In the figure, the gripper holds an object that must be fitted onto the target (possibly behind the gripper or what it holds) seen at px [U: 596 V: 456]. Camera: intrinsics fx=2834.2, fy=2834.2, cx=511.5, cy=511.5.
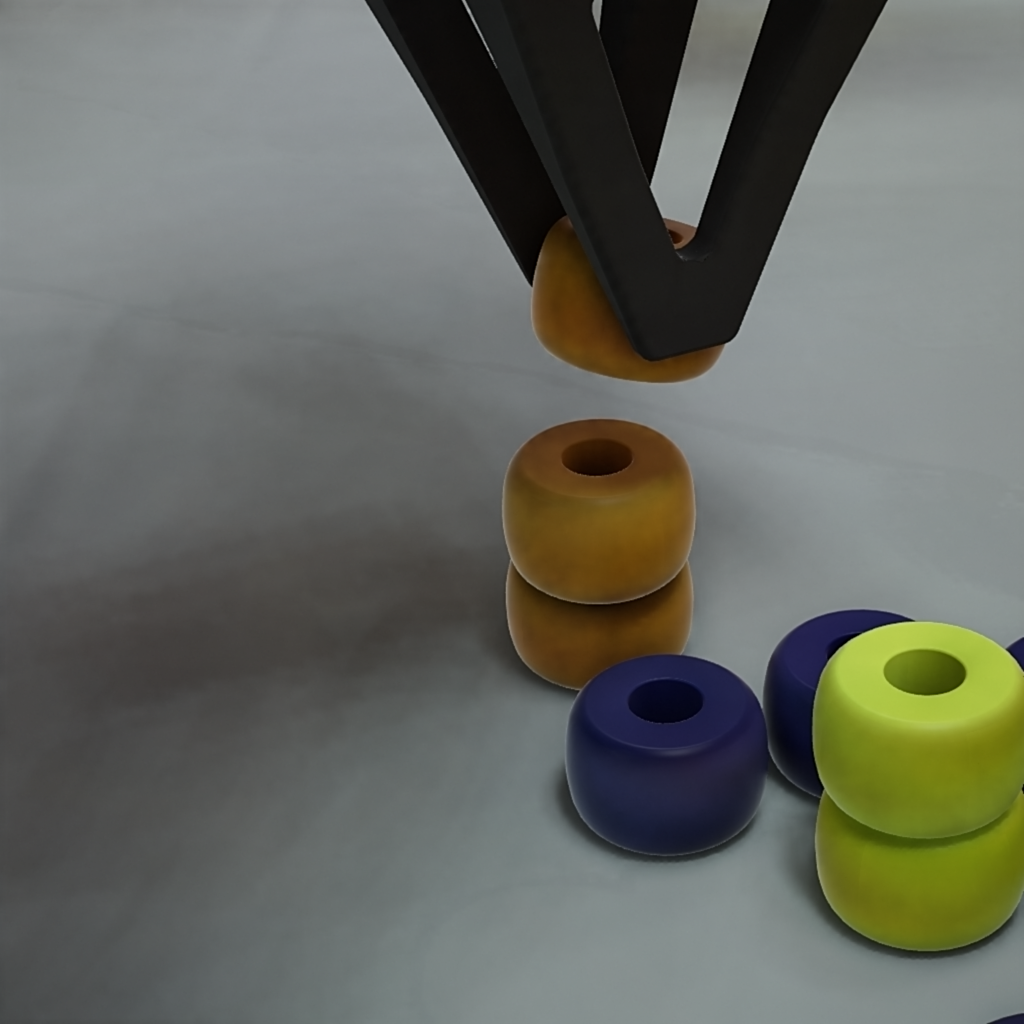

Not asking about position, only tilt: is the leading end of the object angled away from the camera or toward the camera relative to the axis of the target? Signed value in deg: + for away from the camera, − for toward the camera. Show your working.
If it were straight, the object would be seen about 61° from end-on
It's seen about 74° from end-on
Its tail end leans 74 - 61 = 13° away from the camera, so its leading end points toward the camera
So: -13
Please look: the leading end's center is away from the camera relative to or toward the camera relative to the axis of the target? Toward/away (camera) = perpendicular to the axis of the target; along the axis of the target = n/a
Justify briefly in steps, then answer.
Leading end at (622, 356), target at (596, 456)
Gap along the axis ≈ 18.6 mm
Pushed straight on, it lands at (625, 468)
Its miss has a component of 13.1 px toward the camera
Scale that way ≈ 3.49 px/mm
Offset = 13.1 / 3.49 = 3.8 mm
So: Toward
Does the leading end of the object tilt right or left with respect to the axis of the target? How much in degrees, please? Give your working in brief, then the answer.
Leading end at (622, 356)
10 mm back along its center line: (634, 290)
If it were straight, that would be at (620, 294)
The difference has a component of 14.5 px right
At about 7.09 px/mm, that's 14.5 / 7.09 = 2.0 mm
Its tail end leans asin(2.0 / 10) = 12° that way, so its leading end points left
So: Left, 12 deg
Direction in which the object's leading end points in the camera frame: [-0.16, 0.93, 0.34]
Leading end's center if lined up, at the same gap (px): (593, 345)
